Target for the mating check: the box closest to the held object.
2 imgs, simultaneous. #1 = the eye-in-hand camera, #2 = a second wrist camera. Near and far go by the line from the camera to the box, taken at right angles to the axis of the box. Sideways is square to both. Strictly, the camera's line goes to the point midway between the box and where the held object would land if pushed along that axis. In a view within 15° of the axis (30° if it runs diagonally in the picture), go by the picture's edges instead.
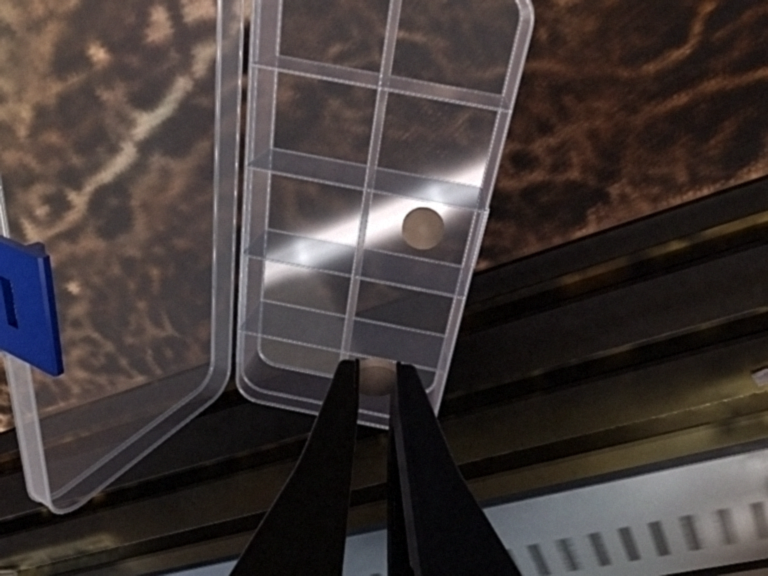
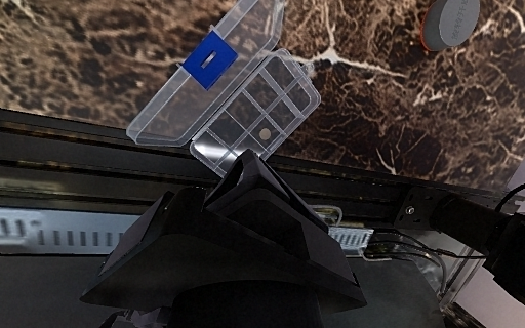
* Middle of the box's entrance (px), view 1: [400, 325]
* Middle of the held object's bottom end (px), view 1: [375, 369]
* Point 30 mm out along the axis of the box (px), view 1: [388, 390]
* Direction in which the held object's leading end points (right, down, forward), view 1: [0.00, -0.69, 0.72]
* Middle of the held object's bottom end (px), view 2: [251, 156]
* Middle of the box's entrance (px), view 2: [251, 153]
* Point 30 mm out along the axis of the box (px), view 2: [257, 162]
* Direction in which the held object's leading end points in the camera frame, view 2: [-0.14, -0.58, 0.81]
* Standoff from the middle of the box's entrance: 22.1 mm
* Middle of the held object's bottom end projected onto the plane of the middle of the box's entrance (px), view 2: [248, 150]
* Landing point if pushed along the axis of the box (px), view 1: [386, 324]
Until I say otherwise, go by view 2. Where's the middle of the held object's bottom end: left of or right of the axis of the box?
Left
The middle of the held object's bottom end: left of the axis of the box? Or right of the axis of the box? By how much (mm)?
1.5 mm left
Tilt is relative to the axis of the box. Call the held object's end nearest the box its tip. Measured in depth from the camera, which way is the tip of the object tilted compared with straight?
Toward the camera
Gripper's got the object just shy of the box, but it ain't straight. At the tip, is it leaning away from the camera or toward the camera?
Toward
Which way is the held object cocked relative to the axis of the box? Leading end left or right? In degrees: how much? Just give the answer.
12.0° right
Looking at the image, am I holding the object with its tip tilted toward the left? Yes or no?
No
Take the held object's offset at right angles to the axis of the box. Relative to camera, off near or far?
Near
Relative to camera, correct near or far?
Far
